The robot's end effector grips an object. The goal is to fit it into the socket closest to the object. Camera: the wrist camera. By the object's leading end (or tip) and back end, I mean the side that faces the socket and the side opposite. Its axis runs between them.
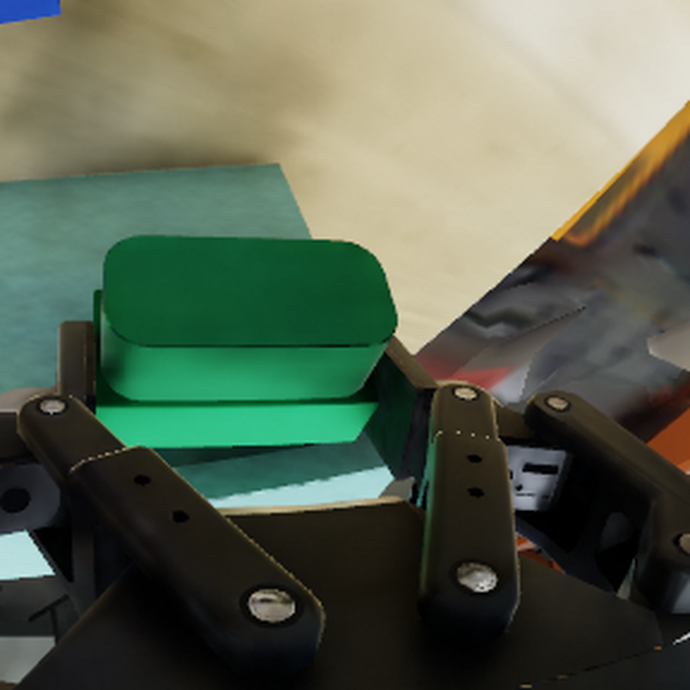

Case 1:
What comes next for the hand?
Roll the object 8 deg counterclockwise, as seen from its back end. Shift the object 0.0022 m left and 0.0021 m away from the camera. Then guide it straight in.
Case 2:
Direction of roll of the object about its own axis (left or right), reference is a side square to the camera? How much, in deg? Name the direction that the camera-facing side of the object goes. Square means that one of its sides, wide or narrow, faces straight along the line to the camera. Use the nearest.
21 deg right
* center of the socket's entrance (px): [210, 400]
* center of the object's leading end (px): [222, 388]
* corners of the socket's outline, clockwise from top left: [73, 358], [310, 331], [348, 438], [89, 478]
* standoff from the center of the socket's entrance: 0.0102 m
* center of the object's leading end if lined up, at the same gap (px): [215, 379]
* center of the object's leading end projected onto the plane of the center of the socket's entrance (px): [216, 409]
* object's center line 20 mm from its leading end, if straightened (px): [235, 342]
